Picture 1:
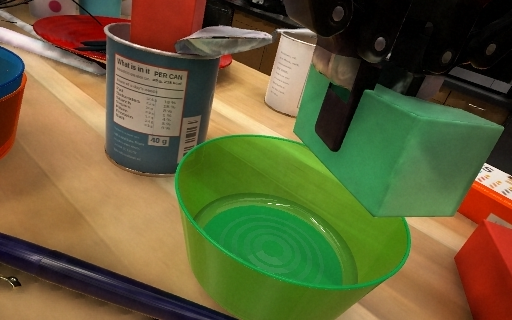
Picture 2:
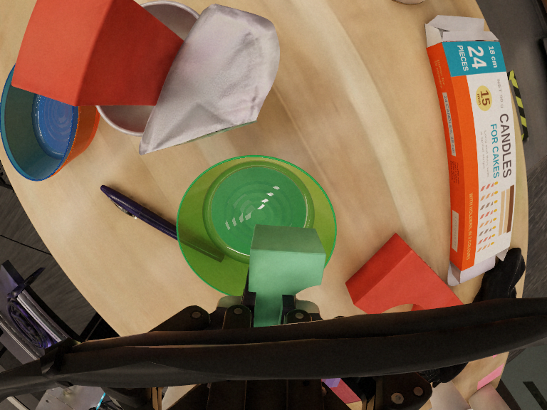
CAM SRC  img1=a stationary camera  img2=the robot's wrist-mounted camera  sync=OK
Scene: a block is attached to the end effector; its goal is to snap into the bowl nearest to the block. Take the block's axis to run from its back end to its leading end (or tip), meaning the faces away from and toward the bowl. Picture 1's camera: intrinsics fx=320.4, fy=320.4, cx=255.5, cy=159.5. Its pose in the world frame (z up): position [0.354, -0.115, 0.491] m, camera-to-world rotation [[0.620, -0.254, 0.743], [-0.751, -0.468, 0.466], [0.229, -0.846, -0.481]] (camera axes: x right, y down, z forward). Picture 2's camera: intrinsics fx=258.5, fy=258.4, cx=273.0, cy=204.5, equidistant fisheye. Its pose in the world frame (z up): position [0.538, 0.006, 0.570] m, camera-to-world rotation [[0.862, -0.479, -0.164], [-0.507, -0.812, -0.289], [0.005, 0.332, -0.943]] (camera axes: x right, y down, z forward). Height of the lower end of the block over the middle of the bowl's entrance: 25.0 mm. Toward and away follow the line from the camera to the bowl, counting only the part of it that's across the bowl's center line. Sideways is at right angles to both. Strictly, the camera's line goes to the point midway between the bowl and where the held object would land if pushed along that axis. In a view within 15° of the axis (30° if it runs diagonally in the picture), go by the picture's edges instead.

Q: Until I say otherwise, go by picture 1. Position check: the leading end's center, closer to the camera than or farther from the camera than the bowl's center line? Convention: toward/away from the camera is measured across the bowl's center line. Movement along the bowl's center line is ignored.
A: closer

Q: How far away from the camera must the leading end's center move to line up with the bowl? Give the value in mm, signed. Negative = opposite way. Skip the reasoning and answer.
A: +1

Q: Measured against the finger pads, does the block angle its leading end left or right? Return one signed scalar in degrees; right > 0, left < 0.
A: +0.1

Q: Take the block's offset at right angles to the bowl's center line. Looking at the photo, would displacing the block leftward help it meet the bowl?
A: Yes

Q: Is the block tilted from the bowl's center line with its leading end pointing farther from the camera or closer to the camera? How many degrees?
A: closer, 2.7 degrees

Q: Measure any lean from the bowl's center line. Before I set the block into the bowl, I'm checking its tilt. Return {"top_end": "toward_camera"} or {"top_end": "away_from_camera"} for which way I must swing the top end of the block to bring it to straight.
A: {"top_end": "toward_camera"}

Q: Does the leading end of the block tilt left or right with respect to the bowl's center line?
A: right

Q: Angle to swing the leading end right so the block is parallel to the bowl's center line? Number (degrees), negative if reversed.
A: -3.0

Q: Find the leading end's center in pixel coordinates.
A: (359, 167)

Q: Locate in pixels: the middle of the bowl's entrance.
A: (293, 189)

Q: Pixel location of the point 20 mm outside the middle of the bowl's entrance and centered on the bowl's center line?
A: (305, 156)

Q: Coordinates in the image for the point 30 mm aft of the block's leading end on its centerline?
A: (383, 104)

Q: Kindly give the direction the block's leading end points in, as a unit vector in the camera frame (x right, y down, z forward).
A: [-0.20, 0.88, 0.43]

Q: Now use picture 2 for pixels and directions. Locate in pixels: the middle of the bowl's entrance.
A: (255, 237)

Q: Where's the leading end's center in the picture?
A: (280, 277)

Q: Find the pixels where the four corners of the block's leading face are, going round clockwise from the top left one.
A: (254, 223), (315, 227), (301, 320), (250, 317)

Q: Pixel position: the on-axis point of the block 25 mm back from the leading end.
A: (281, 299)

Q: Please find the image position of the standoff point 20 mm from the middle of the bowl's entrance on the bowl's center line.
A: (253, 251)

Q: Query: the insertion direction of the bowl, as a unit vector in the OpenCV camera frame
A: [0.00, -0.33, 0.94]

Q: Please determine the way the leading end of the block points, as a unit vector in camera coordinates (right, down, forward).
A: [0.00, -0.27, 0.96]

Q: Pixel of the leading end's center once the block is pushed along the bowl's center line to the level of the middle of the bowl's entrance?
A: (279, 258)

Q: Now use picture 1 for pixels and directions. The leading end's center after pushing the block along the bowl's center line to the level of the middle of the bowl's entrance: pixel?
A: (339, 209)

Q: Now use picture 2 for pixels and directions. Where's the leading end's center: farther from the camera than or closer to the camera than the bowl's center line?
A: farther
